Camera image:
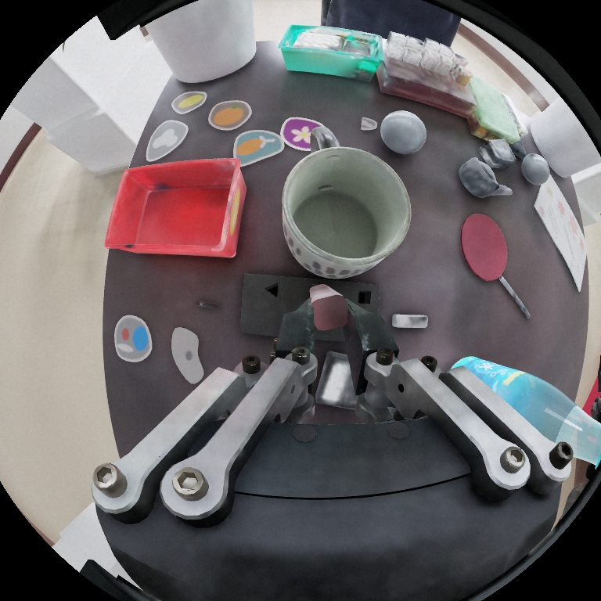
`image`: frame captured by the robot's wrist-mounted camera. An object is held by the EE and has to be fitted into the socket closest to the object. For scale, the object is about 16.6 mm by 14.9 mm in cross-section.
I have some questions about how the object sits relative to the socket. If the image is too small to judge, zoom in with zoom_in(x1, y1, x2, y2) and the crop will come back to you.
zoom_in(270, 250, 370, 350)
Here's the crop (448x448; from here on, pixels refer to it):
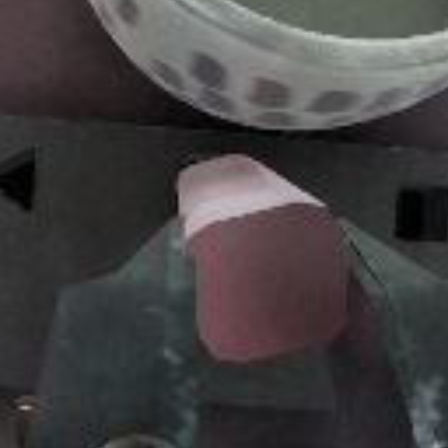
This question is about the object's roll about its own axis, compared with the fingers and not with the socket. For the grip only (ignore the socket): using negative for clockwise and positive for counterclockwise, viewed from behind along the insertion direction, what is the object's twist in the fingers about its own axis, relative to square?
15.6°
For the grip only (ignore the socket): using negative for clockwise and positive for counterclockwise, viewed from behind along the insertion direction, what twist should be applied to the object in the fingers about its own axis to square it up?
-15.6°
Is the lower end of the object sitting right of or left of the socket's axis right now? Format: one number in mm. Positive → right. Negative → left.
-0.2
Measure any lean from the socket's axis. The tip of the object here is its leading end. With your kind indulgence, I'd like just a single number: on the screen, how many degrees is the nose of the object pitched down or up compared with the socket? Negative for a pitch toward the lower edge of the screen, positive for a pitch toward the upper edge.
+7.1°
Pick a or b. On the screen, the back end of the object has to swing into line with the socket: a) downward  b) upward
b
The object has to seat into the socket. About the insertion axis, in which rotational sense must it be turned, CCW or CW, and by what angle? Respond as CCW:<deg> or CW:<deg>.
CW:18.4
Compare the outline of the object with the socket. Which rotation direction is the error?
Counterclockwise
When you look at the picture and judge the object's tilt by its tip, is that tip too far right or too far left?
The tip is too far right.
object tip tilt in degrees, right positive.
2.3
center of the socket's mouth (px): (221, 195)
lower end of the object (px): (221, 194)
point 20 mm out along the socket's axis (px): (230, 190)
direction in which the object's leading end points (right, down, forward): [0.03, -0.11, 0.99]
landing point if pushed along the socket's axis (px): (220, 195)
